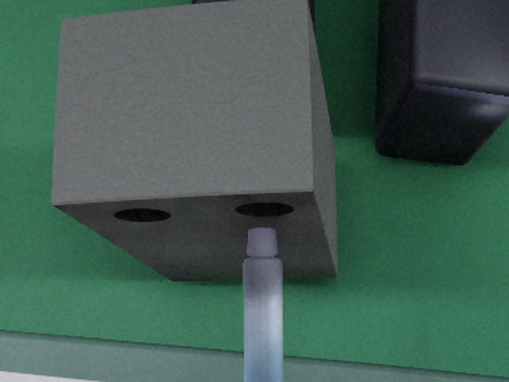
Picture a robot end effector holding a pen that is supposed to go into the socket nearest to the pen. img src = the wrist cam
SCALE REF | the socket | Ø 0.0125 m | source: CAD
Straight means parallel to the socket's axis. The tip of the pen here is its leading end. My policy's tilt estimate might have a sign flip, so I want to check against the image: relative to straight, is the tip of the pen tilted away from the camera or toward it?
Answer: The tip is tilted toward the camera.
